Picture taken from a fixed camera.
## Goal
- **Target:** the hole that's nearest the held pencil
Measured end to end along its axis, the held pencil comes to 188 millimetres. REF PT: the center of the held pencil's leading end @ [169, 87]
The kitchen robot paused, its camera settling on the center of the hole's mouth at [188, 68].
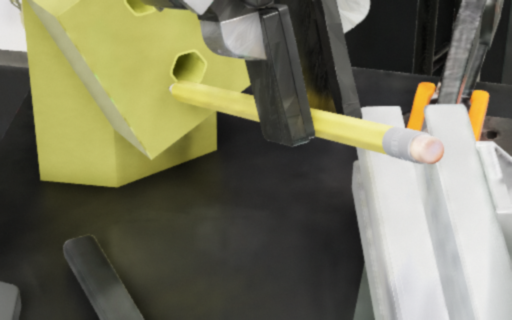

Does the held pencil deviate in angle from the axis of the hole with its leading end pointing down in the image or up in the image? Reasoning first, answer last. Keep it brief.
Leading end at [169, 87]
50 mm back along its center line: [221, 100]
If it were straight, that would be at [226, 128]
The difference has a component of 28.0 px up in the image
At about 2.99 px/mm, that's 28.0 / 2.99 = 9.4 mm
Its back end leans asin(9.4 / 50) = 11° that way, so its leading end points down in the image
Answer: down

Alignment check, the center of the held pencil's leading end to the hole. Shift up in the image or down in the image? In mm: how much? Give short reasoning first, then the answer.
Leading end at [169, 87], hole at [188, 68]
Gap along the axis ≈ 0.3 mm
Pushed straight in, it lands at [168, 87]
Its miss has a component of 16.4 px down in the image
Scale that way ≈ 2.76 px/mm
Offset = 16.4 / 2.76 = 5.9 mm
Answer: 5.9 mm up

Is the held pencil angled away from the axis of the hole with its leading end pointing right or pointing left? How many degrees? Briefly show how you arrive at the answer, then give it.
Leading end at [169, 87]
50 mm back along its center line: [221, 100]
If it were straight, that would be at [226, 128]
The difference has a component of 4.3 px left
At about 2.9 px/mm, that's 4.3 / 2.9 = 1.5 mm
Its back end leans asin(1.5 / 50) = 2° that way, so its leading end points right
Answer: 2° right
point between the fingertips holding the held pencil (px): [311, 130]
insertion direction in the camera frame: [-0.42, -0.30, 0.86]
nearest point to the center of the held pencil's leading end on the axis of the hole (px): [189, 68]
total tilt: 11°
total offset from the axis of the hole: 9.7 mm
